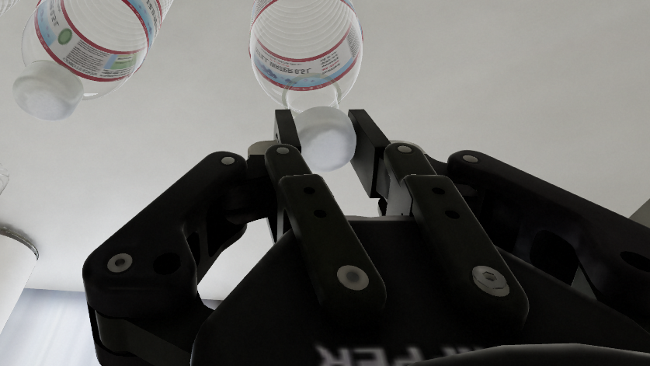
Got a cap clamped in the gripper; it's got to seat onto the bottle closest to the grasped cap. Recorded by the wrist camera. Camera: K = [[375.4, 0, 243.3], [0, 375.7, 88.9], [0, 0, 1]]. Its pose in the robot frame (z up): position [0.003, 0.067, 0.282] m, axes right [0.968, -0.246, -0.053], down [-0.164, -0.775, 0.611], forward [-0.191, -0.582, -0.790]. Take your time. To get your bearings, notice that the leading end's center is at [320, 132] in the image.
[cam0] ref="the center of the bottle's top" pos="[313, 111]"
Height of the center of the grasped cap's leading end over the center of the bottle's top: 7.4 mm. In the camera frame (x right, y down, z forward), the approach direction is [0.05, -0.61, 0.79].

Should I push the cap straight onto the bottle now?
Not yet. Tilt the cap's back end 4° left and 7° away from the camera, pivoting on its leading end. Shift the cap 1.5 mm left and 5.9 mm toward the camera. Then guide it straight on.
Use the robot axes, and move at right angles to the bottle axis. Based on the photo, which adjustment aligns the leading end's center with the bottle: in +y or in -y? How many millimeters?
+y, 5.9 mm
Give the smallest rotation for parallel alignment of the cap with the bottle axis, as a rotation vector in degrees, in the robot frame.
[7, -4, 0]
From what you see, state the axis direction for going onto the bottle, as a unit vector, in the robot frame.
[0.00, 0.00, -1.00]
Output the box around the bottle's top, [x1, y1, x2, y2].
[288, 92, 339, 130]
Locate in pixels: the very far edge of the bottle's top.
[316, 130]
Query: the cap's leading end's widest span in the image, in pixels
65 px
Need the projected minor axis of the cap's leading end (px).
51 px
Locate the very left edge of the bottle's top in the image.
[288, 115]
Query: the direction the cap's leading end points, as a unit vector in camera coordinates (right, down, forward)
[0.01, -0.50, 0.86]
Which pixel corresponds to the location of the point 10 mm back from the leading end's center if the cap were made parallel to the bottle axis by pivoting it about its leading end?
[322, 149]
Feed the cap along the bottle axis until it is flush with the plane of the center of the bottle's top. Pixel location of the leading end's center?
[318, 121]
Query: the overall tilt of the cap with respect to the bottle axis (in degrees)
8°
